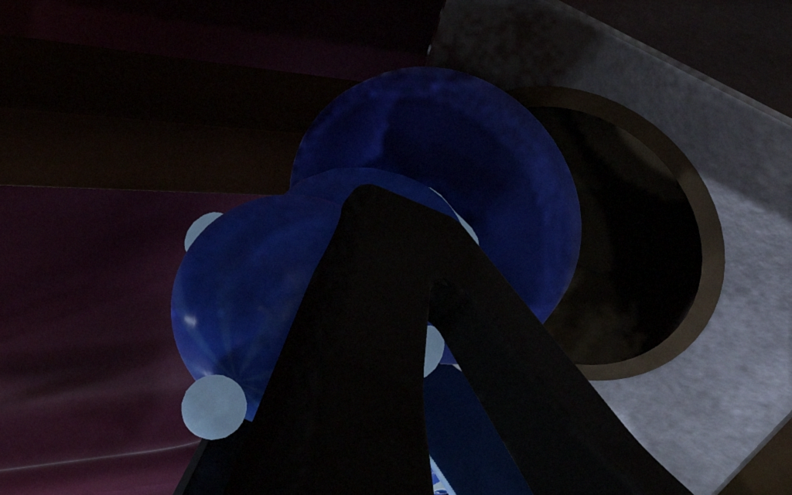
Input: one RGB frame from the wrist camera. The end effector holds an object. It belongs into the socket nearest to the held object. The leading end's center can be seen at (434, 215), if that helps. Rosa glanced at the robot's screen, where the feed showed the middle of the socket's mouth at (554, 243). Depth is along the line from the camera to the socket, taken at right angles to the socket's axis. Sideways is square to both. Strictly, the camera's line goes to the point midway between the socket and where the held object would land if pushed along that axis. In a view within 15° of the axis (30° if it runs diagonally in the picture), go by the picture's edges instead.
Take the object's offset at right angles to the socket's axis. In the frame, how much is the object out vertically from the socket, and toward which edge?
16.0 mm, toward the top edge

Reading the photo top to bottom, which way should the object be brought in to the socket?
Toward the bottom

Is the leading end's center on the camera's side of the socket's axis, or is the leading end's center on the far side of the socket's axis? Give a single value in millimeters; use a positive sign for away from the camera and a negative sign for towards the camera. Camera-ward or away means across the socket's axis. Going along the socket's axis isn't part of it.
2.1

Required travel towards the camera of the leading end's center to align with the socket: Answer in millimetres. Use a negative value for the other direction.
2.1

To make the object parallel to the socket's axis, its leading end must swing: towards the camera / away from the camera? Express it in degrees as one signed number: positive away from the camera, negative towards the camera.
-8

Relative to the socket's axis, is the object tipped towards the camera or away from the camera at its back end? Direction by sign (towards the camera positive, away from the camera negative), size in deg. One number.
8
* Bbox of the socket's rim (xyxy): [433, 106, 702, 365]
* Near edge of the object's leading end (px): (534, 113)
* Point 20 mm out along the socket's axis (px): (501, 301)
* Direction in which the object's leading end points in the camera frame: [0.44, -0.37, 0.82]
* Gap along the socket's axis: 15.3 mm
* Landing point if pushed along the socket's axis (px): (480, 180)
